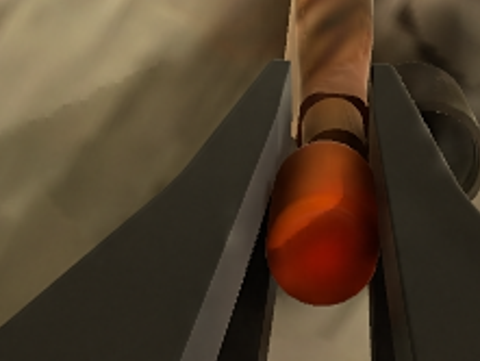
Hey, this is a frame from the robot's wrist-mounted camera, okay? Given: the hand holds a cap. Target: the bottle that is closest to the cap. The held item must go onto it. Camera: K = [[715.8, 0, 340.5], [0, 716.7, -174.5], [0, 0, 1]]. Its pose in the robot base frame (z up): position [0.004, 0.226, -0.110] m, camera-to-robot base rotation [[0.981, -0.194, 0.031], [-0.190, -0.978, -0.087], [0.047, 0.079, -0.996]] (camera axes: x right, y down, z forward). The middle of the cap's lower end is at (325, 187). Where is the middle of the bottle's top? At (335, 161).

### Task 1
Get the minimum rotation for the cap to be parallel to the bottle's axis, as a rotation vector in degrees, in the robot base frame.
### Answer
[4, 2, 0]
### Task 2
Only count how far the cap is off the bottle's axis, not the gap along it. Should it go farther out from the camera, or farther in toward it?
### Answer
Farther out from the camera, 3 mm.
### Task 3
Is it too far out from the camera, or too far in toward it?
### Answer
Too far in toward the camera, 3 mm.
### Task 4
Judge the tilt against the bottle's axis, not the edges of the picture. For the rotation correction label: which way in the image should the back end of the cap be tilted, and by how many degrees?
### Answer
Right, 3°
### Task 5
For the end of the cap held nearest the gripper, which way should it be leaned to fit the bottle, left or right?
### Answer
right
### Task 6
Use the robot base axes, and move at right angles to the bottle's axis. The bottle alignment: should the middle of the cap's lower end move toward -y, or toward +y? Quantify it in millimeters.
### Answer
3 mm -y
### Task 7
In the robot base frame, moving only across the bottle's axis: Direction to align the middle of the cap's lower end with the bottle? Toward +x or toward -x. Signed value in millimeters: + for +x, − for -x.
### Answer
1
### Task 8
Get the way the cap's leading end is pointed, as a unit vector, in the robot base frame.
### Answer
[0.04, -0.07, -1.00]
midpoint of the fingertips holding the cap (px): (331, 94)
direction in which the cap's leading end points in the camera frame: [0.00, -0.02, 1.00]
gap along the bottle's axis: 12 mm
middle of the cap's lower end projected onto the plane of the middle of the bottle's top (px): (323, 139)
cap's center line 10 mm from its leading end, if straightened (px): (327, 241)
